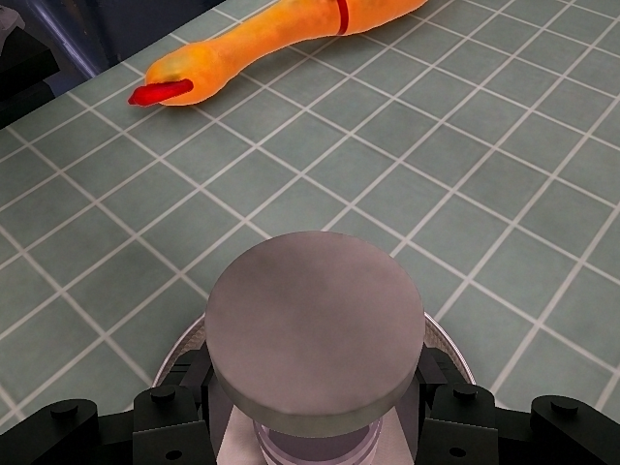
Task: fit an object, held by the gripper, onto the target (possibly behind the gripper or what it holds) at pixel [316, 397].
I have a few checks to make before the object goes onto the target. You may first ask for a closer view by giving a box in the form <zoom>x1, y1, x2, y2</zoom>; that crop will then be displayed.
<zoom>100, 85, 480, 465</zoom>
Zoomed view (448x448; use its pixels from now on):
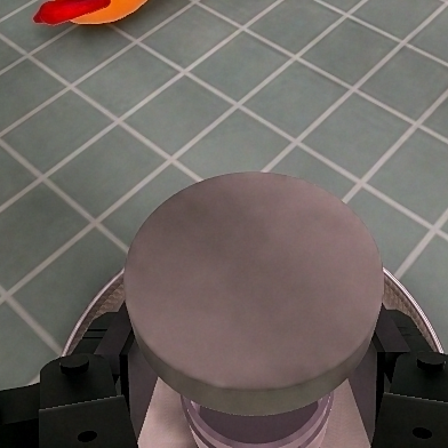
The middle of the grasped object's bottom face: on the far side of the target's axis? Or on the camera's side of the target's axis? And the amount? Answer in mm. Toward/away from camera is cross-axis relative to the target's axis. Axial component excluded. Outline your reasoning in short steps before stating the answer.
Bottom at (253, 294), target at (255, 368)
Gap along the axis ≈ 56.8 mm
Pushed straight on, it lands at (257, 383)
Its miss has a component of 15.0 px towards the camera
Scale that way ≈ 3.4 px/mm
Offset = 15.0 / 3.4 = 4.4 mm
=> camera's side, 4.4 mm
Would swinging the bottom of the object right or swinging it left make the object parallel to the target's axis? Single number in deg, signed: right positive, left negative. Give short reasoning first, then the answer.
Bottom at (253, 294)
10 mm back along its center line: (253, 268)
If it were straight, that would be at (252, 272)
The difference has a component of 1.0 px right
At about 4.89 px/mm, that's 1.0 / 4.89 = 0.2 mm
Its top leans asin(0.2 / 10) = 1° that way, so its bottom points left
=> +1
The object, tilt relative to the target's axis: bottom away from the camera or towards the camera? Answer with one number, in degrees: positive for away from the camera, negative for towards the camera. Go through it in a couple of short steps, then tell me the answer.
If it were straight, the object would be seen about 27° from end-on
It's seen about 32° from end-on
Its top leans 32 - 27 = 5° away from the camera, so its bottom points towards the camera
=> -5
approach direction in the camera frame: [0.03, 0.61, 0.79]
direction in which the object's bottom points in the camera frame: [0.01, 0.69, 0.73]
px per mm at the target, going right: 3.4
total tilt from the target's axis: 6°
